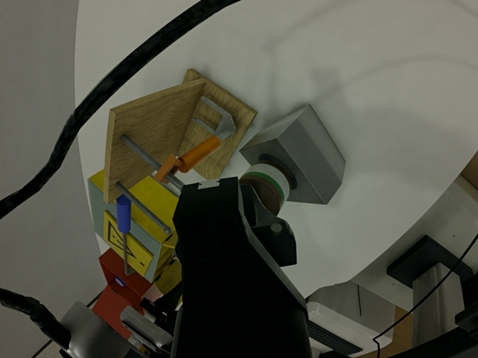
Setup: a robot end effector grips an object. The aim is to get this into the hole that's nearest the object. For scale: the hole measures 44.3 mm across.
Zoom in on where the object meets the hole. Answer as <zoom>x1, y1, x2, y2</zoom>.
<zoom>240, 130, 340, 230</zoom>
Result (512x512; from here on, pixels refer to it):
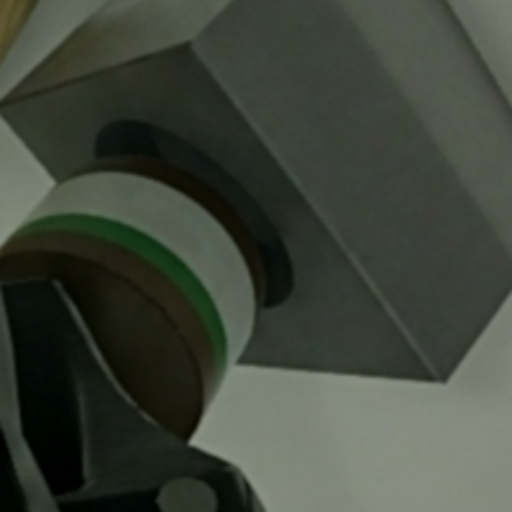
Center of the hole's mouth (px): (191, 217)
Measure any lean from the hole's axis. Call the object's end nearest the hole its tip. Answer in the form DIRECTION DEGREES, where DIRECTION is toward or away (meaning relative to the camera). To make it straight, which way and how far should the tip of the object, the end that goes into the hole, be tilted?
toward 28
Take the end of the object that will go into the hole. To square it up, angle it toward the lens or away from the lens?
Toward the lens
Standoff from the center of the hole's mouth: 10.9 mm
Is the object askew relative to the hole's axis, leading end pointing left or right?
Left
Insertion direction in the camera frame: [0.67, -0.68, 0.30]
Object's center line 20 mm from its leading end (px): (106, 324)
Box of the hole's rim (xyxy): [94, 119, 293, 308]
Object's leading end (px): (152, 258)
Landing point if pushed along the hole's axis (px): (191, 216)
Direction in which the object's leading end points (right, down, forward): [0.46, -0.52, 0.72]
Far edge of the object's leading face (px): (97, 326)
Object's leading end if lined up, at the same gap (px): (151, 259)
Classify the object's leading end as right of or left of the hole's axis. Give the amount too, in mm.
Right, 0.1 mm
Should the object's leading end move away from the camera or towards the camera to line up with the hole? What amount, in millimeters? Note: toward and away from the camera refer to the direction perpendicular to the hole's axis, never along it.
Away, 0.4 mm
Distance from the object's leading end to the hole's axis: 0.4 mm
